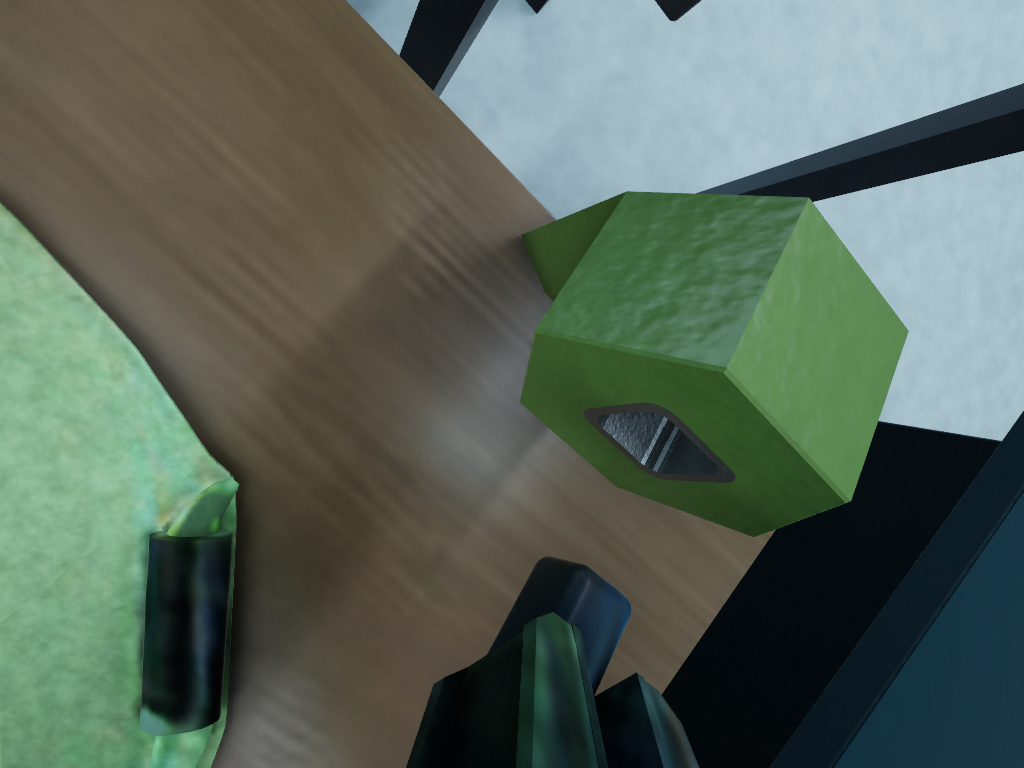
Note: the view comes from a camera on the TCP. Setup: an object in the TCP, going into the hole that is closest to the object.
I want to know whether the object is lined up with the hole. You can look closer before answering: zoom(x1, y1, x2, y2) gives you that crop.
zoom(460, 340, 800, 680)
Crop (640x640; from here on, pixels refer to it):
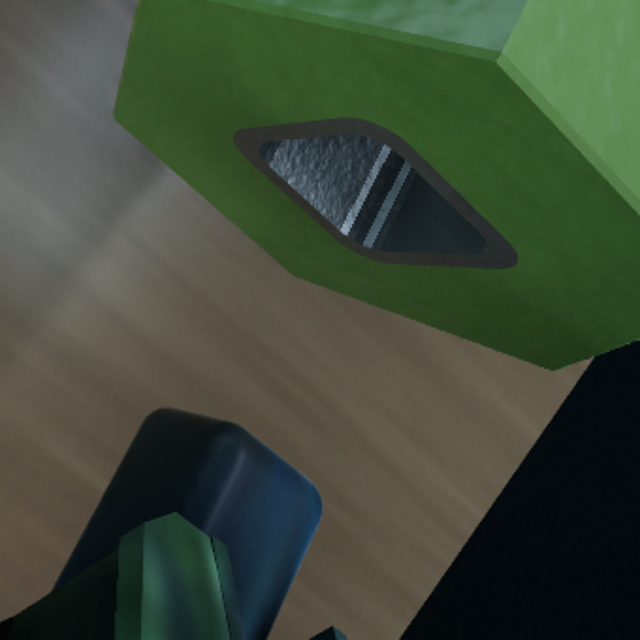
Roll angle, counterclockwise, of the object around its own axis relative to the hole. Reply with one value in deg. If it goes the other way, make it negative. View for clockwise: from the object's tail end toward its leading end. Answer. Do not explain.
-1
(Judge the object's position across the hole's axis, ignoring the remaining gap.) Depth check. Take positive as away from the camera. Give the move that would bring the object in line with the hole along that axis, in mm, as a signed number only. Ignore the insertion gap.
-7.2
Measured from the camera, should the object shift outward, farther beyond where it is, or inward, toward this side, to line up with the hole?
Inward
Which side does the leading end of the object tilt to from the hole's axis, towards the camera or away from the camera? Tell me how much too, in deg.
1 deg away
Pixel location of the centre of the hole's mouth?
(368, 197)
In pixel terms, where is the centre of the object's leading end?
(241, 443)
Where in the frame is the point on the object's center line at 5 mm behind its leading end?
(219, 489)
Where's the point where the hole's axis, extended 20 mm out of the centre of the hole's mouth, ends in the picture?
(281, 366)
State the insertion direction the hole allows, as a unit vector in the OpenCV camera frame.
[0.51, -0.77, 0.38]
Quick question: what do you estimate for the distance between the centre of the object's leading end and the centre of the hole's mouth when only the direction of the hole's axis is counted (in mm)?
26.9
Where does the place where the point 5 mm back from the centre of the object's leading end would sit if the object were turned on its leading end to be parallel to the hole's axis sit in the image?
(218, 489)
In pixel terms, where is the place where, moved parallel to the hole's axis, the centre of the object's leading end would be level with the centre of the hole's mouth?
(355, 221)
